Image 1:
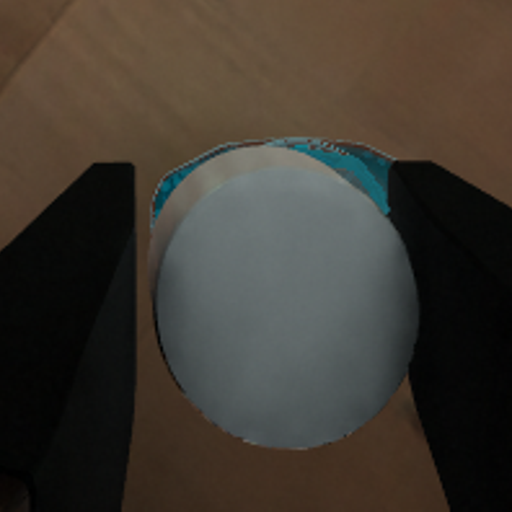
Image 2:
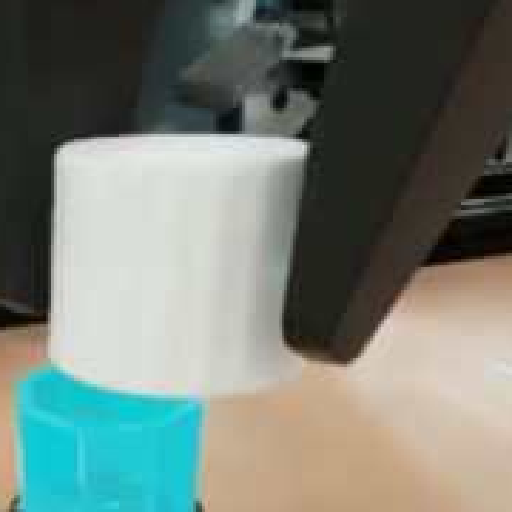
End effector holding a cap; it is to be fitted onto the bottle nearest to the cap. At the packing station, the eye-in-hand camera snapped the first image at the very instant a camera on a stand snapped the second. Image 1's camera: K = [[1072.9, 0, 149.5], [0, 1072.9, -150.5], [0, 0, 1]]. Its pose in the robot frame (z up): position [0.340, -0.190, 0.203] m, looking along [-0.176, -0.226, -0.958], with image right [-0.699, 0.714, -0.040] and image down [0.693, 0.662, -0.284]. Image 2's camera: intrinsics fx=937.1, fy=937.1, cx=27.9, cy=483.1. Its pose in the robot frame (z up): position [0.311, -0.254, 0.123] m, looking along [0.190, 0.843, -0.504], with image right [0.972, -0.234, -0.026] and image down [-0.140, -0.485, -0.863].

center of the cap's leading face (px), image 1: (264, 267)
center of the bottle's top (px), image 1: (315, 235)
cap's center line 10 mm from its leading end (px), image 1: (276, 286)
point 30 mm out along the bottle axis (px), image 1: (358, 259)
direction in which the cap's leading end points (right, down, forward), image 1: [0.00, 0.21, 0.98]
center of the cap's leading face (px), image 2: (174, 356)
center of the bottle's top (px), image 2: (106, 391)
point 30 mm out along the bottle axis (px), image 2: (112, 42)
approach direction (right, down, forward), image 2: [0.03, 0.86, 0.50]
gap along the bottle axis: 3.7 mm
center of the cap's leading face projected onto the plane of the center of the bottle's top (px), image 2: (172, 393)
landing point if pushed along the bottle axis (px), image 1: (262, 263)

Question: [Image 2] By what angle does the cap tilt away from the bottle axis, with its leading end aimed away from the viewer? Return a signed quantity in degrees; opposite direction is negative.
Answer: -5

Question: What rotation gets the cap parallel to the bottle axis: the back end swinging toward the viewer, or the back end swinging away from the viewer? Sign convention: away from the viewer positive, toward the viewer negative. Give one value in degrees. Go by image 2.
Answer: -5

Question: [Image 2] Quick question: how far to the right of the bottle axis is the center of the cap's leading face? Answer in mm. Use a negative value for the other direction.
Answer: 6.2

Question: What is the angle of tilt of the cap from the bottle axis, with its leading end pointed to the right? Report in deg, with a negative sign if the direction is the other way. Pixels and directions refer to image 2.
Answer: 0

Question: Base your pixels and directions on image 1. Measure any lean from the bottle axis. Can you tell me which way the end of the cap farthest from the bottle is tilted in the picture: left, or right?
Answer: Right

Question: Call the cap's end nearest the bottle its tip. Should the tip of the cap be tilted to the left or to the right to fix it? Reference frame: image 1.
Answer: The tip should be tilted to the right.
